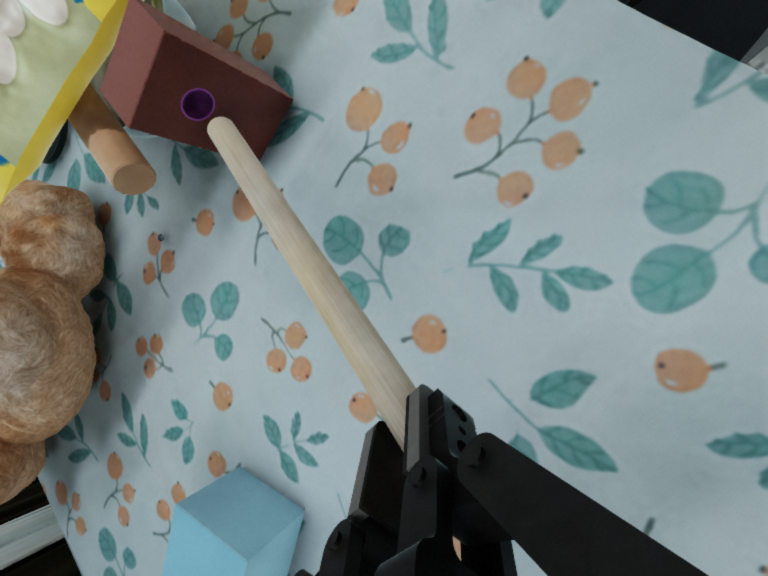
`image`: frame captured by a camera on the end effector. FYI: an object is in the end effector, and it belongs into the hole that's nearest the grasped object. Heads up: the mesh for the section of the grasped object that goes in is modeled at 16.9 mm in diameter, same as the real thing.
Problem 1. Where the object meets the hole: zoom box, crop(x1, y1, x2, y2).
crop(140, 50, 290, 200)
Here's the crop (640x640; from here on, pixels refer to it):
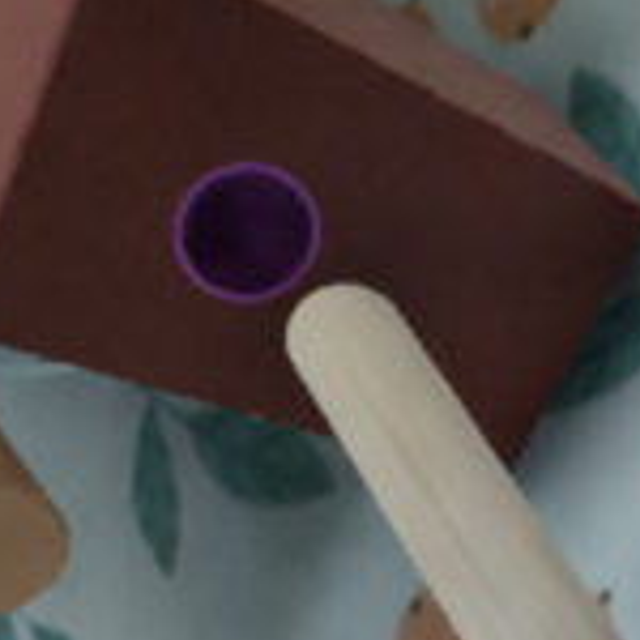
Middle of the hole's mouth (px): (249,234)
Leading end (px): (346,337)
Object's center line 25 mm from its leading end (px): (406,430)
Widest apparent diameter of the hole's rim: 130 px
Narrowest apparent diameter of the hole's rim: 122 px
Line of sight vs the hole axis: 38°
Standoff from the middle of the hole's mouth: 19 mm
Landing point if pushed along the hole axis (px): (281,263)
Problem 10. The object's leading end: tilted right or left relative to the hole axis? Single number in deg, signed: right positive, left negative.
5
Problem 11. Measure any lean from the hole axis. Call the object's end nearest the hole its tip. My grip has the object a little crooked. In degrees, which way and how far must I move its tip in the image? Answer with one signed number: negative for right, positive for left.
5°
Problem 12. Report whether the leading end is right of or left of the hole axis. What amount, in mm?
1 mm right
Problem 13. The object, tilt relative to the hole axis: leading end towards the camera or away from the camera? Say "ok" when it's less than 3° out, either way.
Away
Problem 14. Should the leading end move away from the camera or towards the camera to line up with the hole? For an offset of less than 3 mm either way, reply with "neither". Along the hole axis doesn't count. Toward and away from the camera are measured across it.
Towards
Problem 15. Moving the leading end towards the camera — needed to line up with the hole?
Yes
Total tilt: 11°
